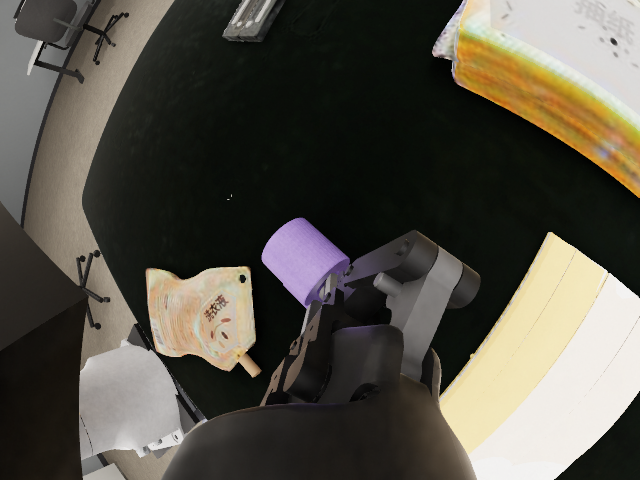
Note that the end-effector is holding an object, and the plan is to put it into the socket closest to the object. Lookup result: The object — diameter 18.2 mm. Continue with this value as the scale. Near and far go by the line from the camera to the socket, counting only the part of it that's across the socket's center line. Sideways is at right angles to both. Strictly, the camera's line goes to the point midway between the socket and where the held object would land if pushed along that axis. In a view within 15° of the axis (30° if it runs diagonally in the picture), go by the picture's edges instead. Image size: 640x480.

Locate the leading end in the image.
[327, 288]
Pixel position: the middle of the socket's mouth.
[327, 282]
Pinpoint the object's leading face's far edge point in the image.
[331, 292]
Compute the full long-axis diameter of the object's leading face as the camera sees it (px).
24 px
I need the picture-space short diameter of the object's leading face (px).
10 px
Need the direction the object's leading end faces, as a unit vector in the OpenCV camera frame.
[-0.62, -0.56, 0.55]
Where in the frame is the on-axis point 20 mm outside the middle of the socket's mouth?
[350, 304]
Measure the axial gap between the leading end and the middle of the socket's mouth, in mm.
3.1 mm
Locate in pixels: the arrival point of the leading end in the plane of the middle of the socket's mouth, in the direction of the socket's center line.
[324, 285]
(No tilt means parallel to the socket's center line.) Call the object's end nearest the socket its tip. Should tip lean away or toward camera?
toward
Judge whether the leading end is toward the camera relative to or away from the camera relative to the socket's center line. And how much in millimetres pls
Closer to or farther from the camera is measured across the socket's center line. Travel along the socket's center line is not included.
Hard to tell from this view: somewhere between 7.0 mm toward and 5.0 mm away. I'd look again from closer, or from another side.
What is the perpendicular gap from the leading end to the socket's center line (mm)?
3.2 mm
